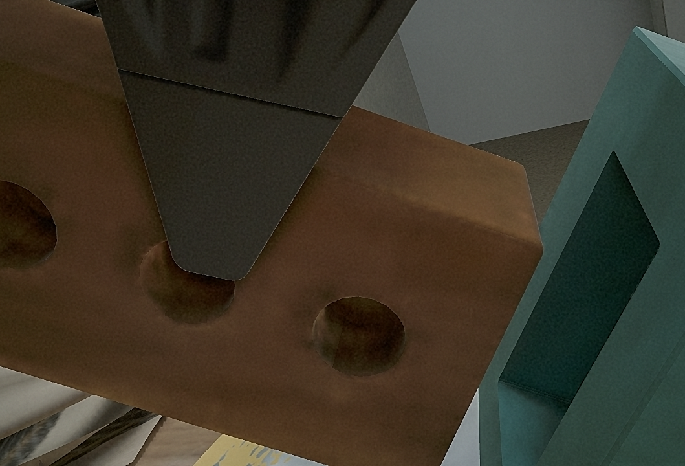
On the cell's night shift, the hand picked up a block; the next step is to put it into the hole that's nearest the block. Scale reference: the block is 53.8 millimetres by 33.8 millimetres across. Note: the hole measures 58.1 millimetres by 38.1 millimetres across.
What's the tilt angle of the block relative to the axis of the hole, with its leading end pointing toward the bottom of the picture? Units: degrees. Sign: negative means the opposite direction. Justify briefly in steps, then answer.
Leading end at (478, 327)
50 mm back along its center line: (214, 241)
If it were straight, that would be at (214, 242)
The difference has a component of 0.7 px toward the top of the picture
At about 5.66 px/mm, that's 0.7 / 5.66 = 0.1 mm
Its tail end leans asin(0.1 / 50) = 0° that way
Answer: 0

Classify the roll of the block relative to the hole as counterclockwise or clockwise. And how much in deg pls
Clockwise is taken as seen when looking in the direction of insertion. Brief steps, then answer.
Across its leading end, its midline runs from (429, 433) to (537, 201)
Matched to the hole, that would run from (429, 431) to (537, 202)
So it's rolled about 1° counterclockwise
Answer: counterclockwise, 1 degree

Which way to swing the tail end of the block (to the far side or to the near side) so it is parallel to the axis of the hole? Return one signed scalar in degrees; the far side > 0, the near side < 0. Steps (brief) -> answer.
Leading end at (478, 327)
50 mm back along its center line: (214, 241)
If it were straight, that would be at (214, 242)
The difference has a component of 0.4 px to the near side
At about 0.92 px/mm, that's 0.4 / 0.92 = 0.4 mm
Its tail end leans asin(0.4 / 50) = 0° that way
Answer: 0

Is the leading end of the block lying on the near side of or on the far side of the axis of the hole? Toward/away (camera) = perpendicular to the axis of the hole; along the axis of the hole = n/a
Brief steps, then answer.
Leading end at (478, 327), hole at (560, 328)
Gap along the axis ≈ 13.7 mm
Pushed straight in, it lands at (548, 349)
Its miss has a component of 5.3 px to the far side
Scale that way ≈ 1.73 px/mm
Offset = 5.3 / 1.73 = 3.1 mm
Answer: far side
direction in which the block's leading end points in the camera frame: [0.95, 0.32, 0.08]
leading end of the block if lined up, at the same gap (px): (489, 305)
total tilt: 1 degree
